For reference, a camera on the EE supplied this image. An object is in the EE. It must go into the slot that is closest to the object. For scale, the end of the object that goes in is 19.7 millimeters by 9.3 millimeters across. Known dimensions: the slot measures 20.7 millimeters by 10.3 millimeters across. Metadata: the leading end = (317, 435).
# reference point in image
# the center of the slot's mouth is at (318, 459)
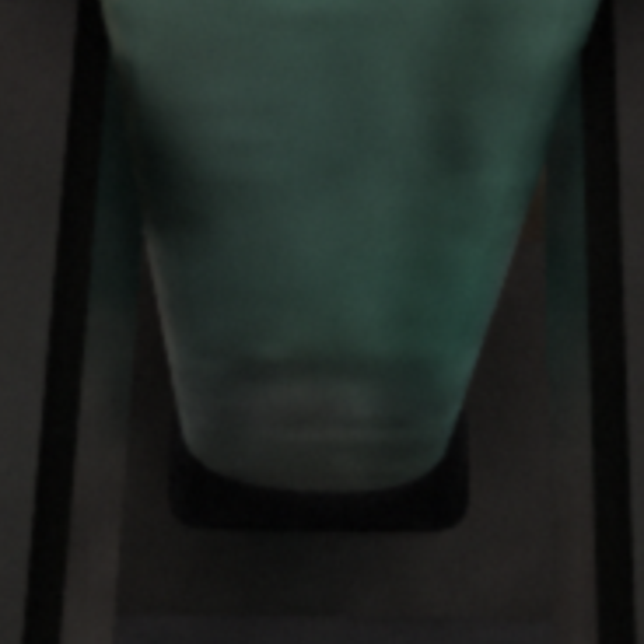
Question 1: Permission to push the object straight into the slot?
Not yet. Move the object 1.7 mm nearer to the camera. Then push it straight in.
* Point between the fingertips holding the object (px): (342, 175)
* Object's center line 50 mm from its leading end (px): (338, 114)
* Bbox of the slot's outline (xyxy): [167, 388, 469, 532]
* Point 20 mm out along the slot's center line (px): (321, 355)
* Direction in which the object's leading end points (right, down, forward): [-0.03, 0.34, 0.94]
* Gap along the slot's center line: 0.1 mm
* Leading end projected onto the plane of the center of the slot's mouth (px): (317, 436)
